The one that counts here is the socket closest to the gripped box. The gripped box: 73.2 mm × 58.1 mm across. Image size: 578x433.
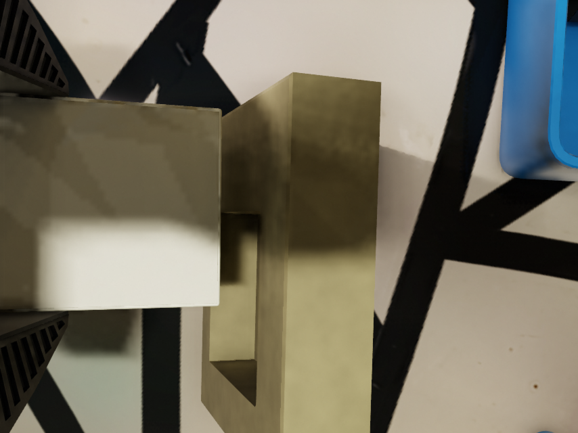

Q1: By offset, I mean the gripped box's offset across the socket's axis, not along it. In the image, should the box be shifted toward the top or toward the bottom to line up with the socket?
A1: Toward the bottom
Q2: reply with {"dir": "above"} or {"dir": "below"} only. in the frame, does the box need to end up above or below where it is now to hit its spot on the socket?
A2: {"dir": "below"}
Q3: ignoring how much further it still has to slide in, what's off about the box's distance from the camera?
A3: it's too close
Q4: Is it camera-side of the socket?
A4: Yes.
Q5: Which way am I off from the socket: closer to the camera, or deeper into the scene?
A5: Closer to the camera.
